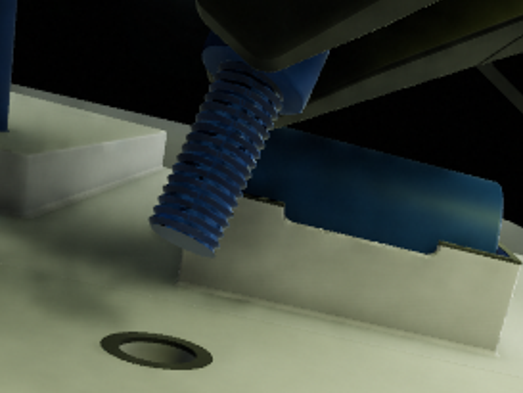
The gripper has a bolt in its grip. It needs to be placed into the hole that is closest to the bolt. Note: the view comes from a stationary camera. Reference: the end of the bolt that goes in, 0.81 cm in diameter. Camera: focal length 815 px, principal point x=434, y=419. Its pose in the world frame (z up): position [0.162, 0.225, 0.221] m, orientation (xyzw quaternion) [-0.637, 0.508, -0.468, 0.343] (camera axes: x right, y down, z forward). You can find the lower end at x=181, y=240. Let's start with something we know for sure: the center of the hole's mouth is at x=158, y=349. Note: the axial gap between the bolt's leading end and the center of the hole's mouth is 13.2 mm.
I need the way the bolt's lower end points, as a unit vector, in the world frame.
[-0.44, 0.13, -0.89]
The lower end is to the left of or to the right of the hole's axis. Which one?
Right
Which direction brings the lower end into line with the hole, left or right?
Left
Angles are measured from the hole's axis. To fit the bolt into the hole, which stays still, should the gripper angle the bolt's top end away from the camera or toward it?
Angle the top end 23 degrees toward the camera.
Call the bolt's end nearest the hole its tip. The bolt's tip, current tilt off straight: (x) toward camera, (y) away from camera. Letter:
x
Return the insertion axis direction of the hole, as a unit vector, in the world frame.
[0.00, 0.00, -1.00]
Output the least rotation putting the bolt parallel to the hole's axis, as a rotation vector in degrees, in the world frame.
[-8, -26, 0]
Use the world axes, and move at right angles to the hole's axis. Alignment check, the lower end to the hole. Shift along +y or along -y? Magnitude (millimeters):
+y, 0.7 mm
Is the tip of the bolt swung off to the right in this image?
No.
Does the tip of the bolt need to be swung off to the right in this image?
Yes.
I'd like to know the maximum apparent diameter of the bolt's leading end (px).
78 px
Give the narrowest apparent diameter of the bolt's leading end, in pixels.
15 px
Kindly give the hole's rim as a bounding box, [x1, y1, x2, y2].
[118, 337, 196, 363]
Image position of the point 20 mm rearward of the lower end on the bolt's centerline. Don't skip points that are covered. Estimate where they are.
x=251, y=85
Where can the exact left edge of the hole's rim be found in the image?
x=117, y=343
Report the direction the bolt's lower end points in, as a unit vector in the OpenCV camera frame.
[-0.37, 0.92, -0.13]
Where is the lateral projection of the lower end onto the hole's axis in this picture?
x=174, y=239
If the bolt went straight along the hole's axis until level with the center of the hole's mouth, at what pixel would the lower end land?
x=164, y=350
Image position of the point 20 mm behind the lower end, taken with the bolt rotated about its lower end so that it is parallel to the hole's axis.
x=209, y=51
